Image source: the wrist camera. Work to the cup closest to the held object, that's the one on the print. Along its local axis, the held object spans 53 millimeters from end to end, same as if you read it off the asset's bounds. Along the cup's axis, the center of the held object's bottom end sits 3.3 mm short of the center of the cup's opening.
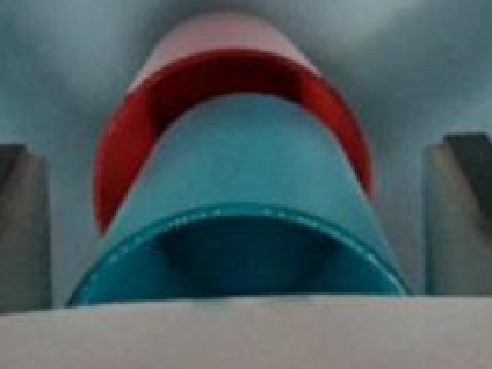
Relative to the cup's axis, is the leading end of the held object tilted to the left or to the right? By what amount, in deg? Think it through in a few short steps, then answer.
Leading end at (247, 195)
30 mm back along its center line: (244, 290)
If it were straight, that would be at (258, 278)
The difference has a component of 14.6 px to the left
At about 8.12 px/mm, that's 14.6 / 8.12 = 1.8 mm
Its rear end leans asin(1.8 / 30) = 3° that way, so its leading end points to the right
=> right, 3 deg
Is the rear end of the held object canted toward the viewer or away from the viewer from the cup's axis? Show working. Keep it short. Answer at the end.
If it were straight, the held object would be seen about 19° from end-on
It's seen about 22° from end-on
Its rear end leans 22 - 19 = 3° away from the viewer, so its leading end points toward the viewer
=> away
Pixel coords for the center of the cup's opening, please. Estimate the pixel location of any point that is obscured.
(233, 186)
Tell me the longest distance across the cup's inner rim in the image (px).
265 px
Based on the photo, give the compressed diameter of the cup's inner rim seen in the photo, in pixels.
252 px
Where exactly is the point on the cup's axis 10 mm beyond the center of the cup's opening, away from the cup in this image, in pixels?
(235, 210)
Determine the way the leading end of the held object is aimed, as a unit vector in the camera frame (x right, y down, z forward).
[-0.02, -0.13, 0.99]
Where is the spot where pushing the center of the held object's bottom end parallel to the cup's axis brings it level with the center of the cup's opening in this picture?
(246, 187)
